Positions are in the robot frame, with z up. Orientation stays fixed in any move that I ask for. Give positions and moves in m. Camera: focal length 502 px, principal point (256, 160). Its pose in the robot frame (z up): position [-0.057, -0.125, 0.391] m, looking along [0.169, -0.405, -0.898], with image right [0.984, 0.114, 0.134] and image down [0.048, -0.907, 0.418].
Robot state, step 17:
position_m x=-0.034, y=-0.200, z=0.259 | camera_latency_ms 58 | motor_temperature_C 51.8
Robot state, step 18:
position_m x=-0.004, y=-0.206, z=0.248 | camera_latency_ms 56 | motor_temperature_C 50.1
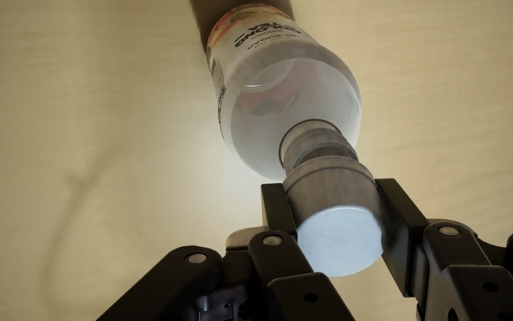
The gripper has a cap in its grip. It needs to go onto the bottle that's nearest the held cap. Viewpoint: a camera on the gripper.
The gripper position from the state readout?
x=-0.004, y=-0.206, z=0.248
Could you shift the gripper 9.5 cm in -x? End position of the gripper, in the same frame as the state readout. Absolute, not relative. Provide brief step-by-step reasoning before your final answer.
Now at x=-0.004, y=-0.206, z=0.248
Move by x=-0.095, y=0.000, z=0.000
x: -0.004 - 0.095 = -0.099
y: -0.206 + 0.000 = -0.206
z: 0.248 + 0.000 = 0.248
So: x=-0.099, y=-0.206, z=0.248
